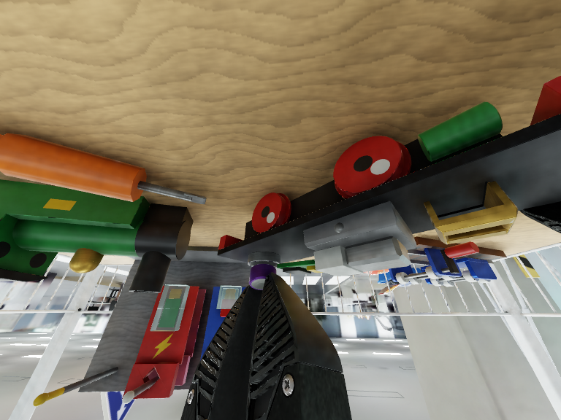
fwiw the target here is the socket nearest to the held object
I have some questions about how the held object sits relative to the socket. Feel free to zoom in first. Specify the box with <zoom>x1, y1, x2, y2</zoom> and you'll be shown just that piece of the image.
<zoom>220, 220, 320, 320</zoom>
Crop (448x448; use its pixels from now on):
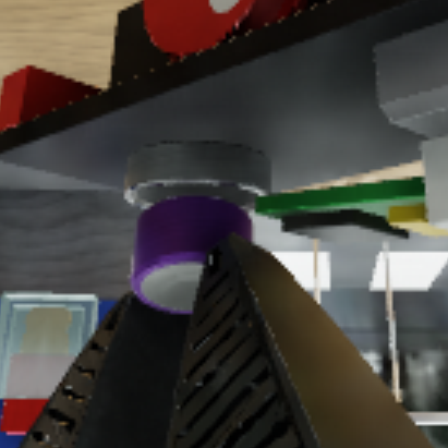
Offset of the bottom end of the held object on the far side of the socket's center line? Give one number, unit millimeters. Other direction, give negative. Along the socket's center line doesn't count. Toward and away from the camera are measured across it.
0
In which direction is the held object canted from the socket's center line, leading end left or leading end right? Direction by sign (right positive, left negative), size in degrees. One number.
0
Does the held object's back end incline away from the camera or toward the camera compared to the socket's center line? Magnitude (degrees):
Toward, 19°
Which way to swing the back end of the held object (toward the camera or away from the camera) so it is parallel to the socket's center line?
Away
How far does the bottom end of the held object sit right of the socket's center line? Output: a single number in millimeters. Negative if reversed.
0
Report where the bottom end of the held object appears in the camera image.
x=195, y=224
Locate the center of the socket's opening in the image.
x=198, y=199
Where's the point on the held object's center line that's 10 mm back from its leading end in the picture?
x=192, y=288
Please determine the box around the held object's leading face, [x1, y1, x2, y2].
[136, 192, 253, 253]
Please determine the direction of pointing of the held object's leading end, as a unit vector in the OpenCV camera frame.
[-0.03, -0.65, 0.76]
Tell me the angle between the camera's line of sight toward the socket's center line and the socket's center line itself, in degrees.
77°
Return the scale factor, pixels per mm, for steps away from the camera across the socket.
1.5
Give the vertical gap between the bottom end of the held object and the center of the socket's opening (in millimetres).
4 mm
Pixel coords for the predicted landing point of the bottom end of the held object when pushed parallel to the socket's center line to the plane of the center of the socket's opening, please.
x=196, y=199
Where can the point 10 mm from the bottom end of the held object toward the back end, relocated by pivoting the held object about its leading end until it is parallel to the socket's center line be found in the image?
x=191, y=294
